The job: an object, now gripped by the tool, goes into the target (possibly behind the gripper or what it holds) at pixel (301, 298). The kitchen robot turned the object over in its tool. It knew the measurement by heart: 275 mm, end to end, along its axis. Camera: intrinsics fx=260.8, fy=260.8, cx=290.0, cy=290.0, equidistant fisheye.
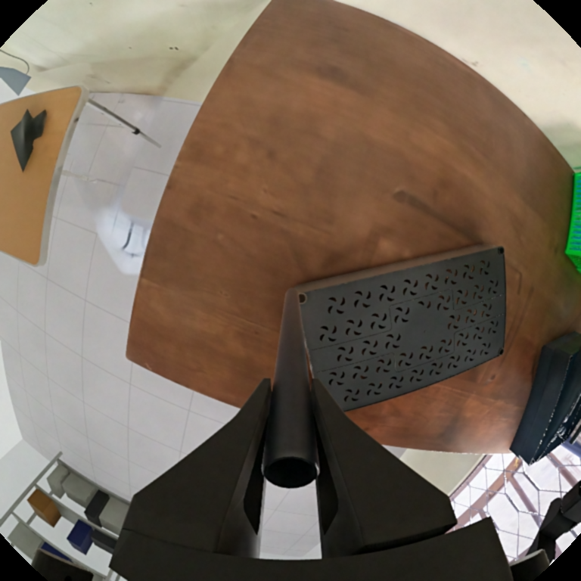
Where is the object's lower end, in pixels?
(291, 292)

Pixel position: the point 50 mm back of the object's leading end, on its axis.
(291, 301)

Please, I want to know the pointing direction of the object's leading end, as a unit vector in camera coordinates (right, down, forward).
[0.01, -0.17, 0.99]

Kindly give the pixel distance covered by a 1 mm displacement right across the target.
0.7

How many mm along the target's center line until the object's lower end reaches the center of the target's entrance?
Can't tell exactly from nearly end-on: probably 19 to 57 mm. A look from the side would settle it.

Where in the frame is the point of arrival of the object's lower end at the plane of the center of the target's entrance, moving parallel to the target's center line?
(291, 287)

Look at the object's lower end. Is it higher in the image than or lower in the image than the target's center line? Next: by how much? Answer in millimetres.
Higher, 15 mm

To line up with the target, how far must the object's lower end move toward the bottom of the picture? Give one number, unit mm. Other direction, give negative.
15

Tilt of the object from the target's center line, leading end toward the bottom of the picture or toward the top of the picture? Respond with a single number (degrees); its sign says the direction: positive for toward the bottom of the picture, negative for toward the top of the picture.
1

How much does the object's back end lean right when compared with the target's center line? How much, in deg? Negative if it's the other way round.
-1
